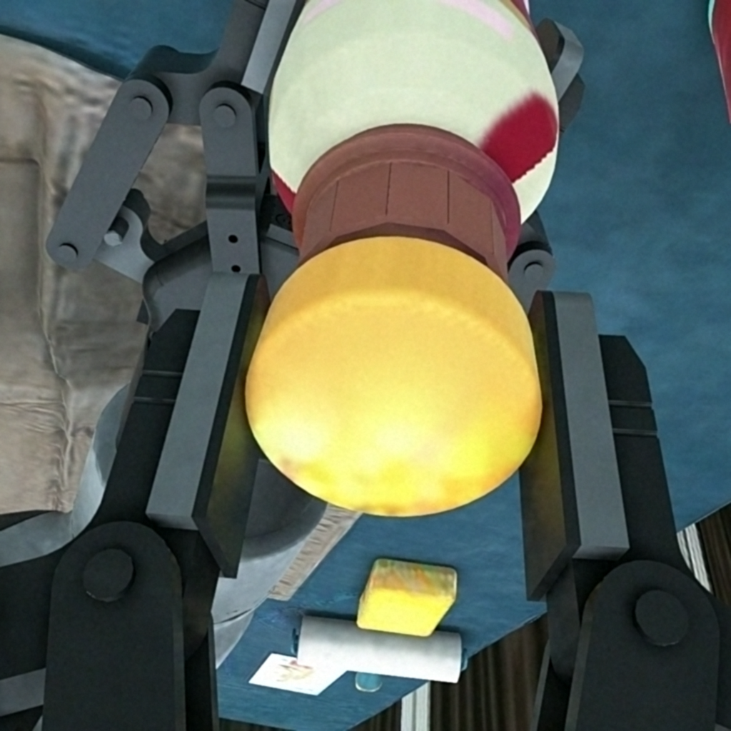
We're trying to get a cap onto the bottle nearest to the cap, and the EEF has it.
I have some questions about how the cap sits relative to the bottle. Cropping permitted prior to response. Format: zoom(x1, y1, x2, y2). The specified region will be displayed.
zoom(140, 150, 500, 510)
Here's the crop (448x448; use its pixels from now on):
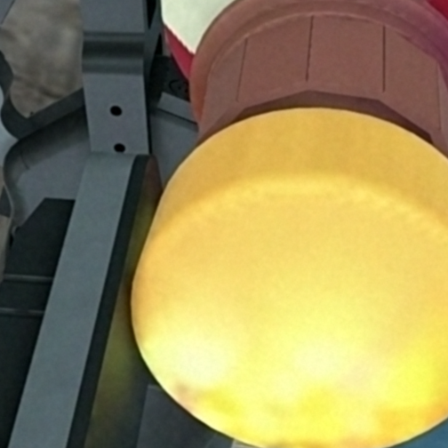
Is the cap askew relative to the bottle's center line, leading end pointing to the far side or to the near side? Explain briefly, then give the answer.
Leading end at (322, 245)
10 mm back along its center line: (319, 300)
If it were straight, that would be at (317, 313)
The difference has a component of 11.7 px to the near side
At about 5.39 px/mm, that's 11.7 / 5.39 = 2.2 mm
Its rear end leans asin(2.2 / 10) = 13° that way, so its leading end points to the far side
So: Far side
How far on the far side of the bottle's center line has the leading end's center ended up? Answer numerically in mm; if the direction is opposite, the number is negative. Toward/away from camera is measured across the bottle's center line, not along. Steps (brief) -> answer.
Leading end at (322, 245), bottle at (323, 187)
Gap along the axis ≈ 9.7 mm
Pushed straight on, it lands at (327, 186)
Its miss has a component of 2.1 px to the near side
Scale that way ≈ 5.59 px/mm
Offset = 2.1 / 5.59 = 0.4 mm
So: -0.4
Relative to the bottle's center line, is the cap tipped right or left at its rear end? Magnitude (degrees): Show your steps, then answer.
Leading end at (322, 245)
10 mm back along its center line: (319, 300)
If it were straight, that would be at (317, 313)
The difference has a component of 0.8 px right
At about 9.1 px/mm, that's 0.8 / 9.1 = 0.1 mm
Its rear end leans asin(0.1 / 10) = 1° that way, so its leading end points left
So: 1 deg right
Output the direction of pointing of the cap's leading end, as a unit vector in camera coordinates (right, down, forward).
[0.08, -0.62, 0.78]
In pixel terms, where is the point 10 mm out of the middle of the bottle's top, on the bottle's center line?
(318, 248)
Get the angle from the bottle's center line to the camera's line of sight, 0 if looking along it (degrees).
46
